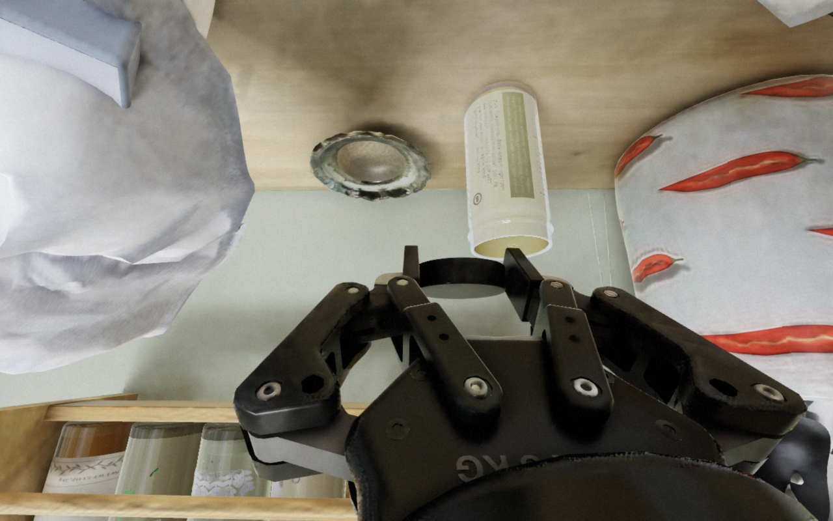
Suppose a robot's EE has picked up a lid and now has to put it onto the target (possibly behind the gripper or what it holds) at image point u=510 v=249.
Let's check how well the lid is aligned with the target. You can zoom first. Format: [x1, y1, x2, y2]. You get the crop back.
[270, 110, 580, 420]
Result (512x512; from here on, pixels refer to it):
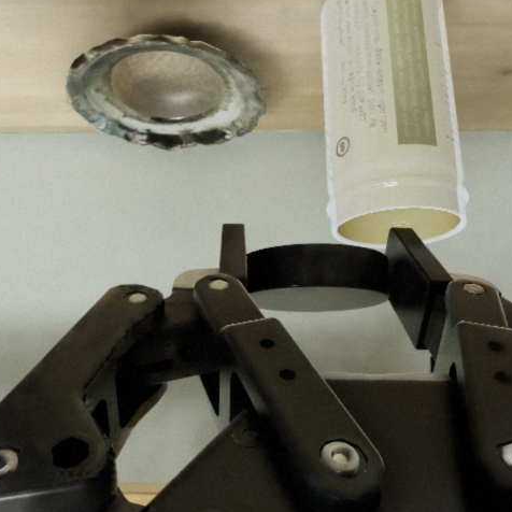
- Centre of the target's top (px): (397, 229)
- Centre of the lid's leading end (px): (311, 263)
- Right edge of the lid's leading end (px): (388, 260)
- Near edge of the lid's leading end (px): (302, 243)
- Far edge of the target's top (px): (393, 248)
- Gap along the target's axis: 13.0 mm
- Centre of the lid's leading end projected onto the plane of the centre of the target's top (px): (310, 227)
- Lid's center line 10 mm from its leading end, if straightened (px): (312, 292)

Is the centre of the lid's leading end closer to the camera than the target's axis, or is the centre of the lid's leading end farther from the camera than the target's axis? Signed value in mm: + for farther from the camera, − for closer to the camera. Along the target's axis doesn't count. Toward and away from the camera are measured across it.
-8.6

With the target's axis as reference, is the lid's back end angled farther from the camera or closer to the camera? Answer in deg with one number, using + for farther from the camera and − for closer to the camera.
1.0

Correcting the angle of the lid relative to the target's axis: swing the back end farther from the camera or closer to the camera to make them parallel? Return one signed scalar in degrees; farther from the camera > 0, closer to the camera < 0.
-1.0
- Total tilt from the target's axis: 1.1 degrees
